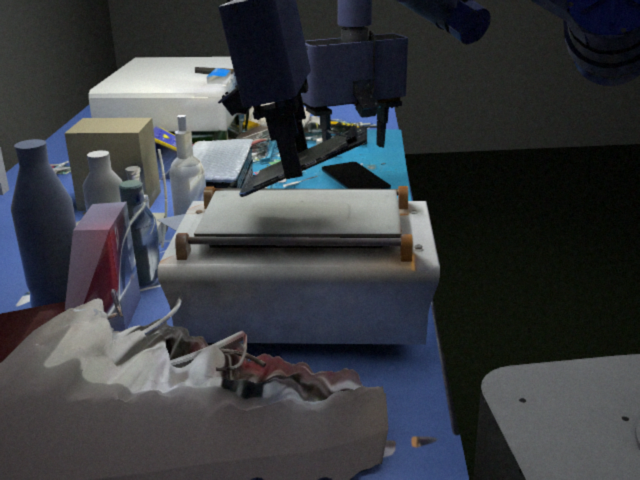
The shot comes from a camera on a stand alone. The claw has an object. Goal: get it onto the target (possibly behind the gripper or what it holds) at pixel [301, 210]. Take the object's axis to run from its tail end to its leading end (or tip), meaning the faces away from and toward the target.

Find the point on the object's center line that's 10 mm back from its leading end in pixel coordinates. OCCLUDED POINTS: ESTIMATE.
(300, 153)
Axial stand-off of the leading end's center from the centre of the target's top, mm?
52.8 mm
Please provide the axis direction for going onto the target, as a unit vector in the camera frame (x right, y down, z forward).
[0.02, 0.91, 0.42]
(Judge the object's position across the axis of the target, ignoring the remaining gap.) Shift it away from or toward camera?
Away
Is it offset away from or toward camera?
Toward
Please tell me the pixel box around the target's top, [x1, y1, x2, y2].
[193, 189, 402, 233]
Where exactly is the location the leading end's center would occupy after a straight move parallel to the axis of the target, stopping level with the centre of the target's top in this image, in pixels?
(306, 214)
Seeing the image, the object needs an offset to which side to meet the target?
The left
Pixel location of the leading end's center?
(304, 163)
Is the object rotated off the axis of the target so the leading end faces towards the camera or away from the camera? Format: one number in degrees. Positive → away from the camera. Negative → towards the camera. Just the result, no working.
-6
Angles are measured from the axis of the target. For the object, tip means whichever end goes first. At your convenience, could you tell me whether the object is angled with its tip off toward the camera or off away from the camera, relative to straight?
Toward
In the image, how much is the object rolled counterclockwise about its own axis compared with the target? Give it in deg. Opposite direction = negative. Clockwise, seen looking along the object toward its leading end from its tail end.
0
